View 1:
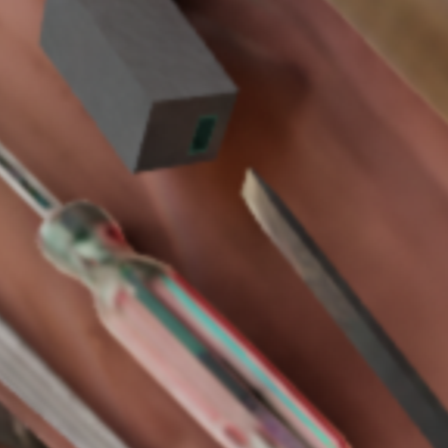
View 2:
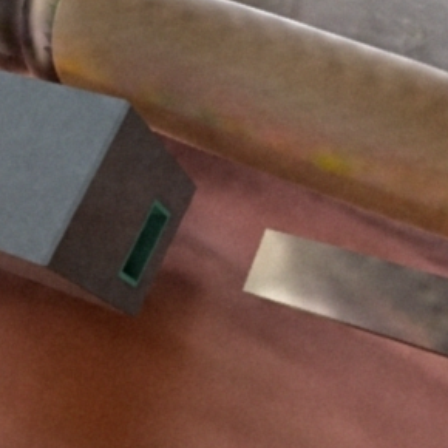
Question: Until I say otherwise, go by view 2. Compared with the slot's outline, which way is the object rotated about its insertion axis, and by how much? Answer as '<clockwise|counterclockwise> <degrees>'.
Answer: counterclockwise 4
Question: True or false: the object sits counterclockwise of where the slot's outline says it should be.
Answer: True.
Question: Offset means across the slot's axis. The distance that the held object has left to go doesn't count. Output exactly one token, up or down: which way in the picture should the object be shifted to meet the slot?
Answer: down
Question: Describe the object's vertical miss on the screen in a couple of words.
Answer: Too far up
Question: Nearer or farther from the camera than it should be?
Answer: farther
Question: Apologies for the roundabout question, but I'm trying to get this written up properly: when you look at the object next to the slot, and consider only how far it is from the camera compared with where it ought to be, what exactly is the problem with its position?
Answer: It's too far from the camera
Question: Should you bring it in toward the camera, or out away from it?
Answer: In toward the camera
